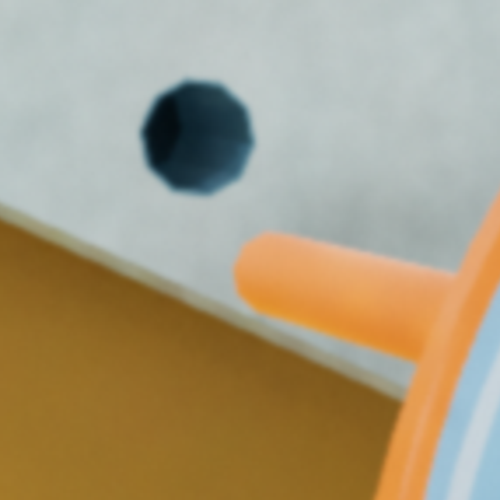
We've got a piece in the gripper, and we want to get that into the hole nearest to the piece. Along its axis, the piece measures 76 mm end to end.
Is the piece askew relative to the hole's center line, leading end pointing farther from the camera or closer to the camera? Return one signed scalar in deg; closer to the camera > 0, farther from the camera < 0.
0
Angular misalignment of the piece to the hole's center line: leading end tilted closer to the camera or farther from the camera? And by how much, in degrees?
0°
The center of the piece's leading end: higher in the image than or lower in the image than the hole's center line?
lower
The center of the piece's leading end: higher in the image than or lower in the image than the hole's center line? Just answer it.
lower
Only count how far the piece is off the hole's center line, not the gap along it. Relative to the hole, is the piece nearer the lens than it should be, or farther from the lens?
Farther
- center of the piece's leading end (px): [266, 271]
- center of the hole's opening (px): [197, 137]
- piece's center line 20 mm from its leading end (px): [387, 304]
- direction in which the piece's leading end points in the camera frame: [-0.25, -0.05, 0.97]
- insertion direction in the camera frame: [-0.25, -0.06, 0.97]
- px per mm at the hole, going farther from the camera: 16.6
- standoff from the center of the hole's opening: 9.8 mm
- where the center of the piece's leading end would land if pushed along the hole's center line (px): [216, 255]
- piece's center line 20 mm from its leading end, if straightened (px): [389, 309]
